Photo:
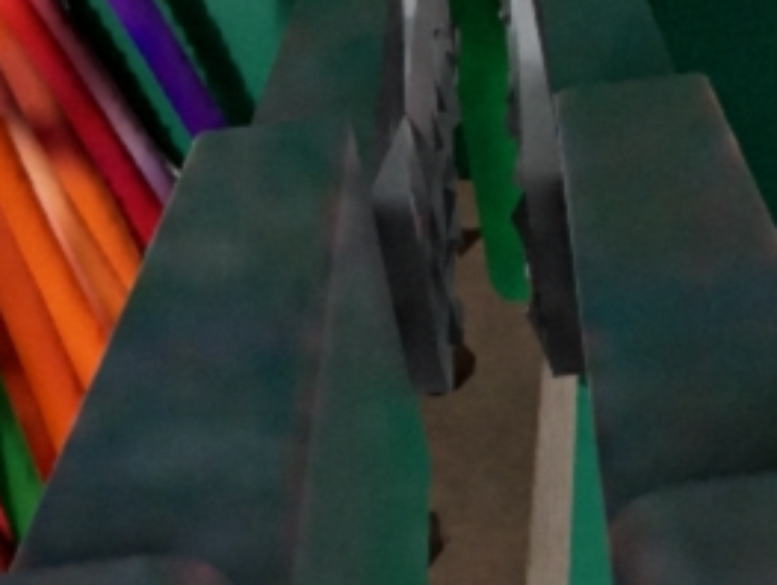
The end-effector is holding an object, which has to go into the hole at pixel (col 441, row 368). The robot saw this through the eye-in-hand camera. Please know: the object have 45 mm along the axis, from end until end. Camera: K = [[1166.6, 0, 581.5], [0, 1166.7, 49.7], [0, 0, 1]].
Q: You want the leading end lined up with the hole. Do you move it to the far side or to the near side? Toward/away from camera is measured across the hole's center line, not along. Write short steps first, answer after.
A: Leading end at (525, 286), hole at (441, 368)
Gap along the axis ≈ 13.5 mm
Pushed straight in, it lands at (539, 384)
Its miss has a component of 34.6 px to the near side
Scale that way ≈ 7.44 px/mm
Offset = 34.6 / 7.44 = 4.7 mm
So: far side

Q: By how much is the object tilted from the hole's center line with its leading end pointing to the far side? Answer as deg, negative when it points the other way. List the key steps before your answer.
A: If it were straight, the object would be seen about 47° from end-on
It's seen about 45° from end-on
Its rear end leans 47 - 45 = 2° to the near side, so its leading end points to the far side
So: 2
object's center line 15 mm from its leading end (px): (507, 163)
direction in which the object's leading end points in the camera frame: [0.08, 0.83, 0.55]
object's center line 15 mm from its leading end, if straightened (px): (508, 160)
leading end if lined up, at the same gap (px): (422, 271)
